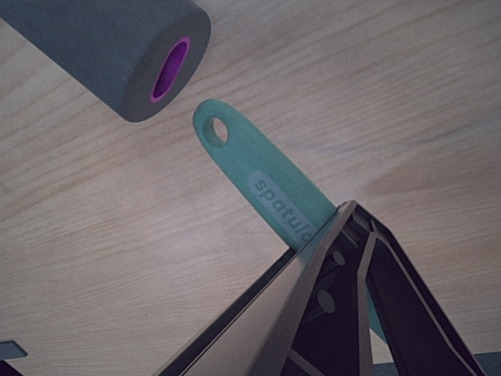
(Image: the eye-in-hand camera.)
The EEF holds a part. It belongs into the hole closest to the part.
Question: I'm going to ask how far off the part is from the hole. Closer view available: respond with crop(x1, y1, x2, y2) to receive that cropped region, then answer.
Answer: crop(70, 20, 350, 300)
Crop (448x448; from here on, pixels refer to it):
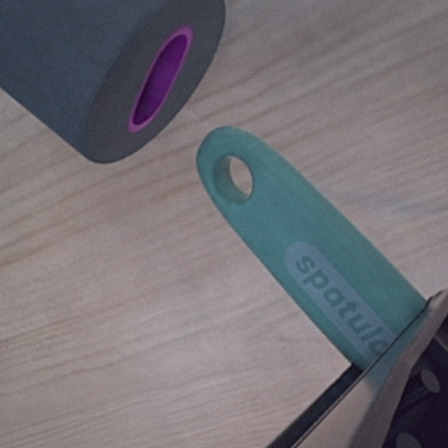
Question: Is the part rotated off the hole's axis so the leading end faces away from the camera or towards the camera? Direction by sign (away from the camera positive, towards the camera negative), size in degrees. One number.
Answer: +4
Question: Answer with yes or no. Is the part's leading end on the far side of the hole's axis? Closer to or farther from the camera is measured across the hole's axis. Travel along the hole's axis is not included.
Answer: no
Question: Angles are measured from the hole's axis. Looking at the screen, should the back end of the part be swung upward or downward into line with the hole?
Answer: upward
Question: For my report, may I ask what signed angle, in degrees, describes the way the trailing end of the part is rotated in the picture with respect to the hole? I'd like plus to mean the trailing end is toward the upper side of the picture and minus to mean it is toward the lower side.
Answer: -7°
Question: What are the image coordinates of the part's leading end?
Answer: (206, 138)
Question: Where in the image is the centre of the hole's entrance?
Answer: (159, 82)
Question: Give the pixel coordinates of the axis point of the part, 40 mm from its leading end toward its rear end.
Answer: (377, 321)
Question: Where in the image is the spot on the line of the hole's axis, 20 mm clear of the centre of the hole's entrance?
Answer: (252, 158)
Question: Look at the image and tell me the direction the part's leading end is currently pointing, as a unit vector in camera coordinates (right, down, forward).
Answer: [-0.68, -0.73, 0.06]
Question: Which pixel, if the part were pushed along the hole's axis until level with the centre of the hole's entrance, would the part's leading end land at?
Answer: (145, 88)
